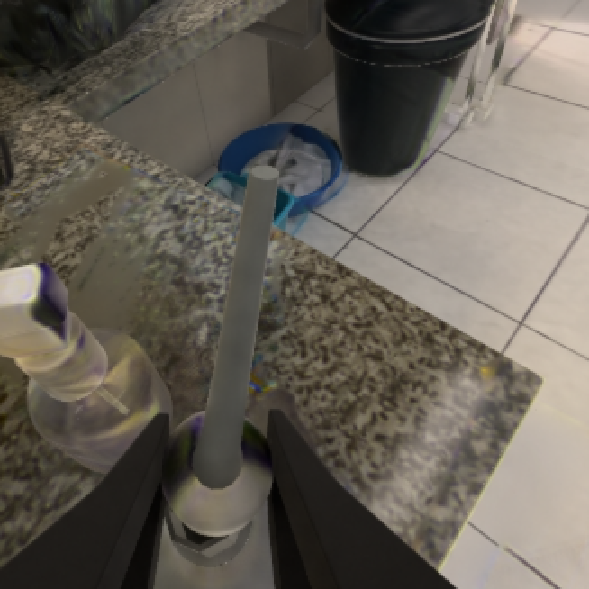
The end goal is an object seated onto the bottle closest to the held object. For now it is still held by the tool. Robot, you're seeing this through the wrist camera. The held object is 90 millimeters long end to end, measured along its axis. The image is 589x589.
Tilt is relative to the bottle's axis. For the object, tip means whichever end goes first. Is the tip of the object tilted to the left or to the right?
The tip is tilted to the left.

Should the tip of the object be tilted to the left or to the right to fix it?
The tip should be tilted to the right.

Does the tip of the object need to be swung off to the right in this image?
Yes.

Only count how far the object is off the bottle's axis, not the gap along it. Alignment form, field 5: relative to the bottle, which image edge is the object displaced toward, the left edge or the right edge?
Right edge

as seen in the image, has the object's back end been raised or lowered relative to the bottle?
it's been lowered.

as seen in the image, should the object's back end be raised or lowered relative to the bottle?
it should be raised.

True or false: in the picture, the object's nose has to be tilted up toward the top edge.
False

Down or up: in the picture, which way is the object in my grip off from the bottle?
up
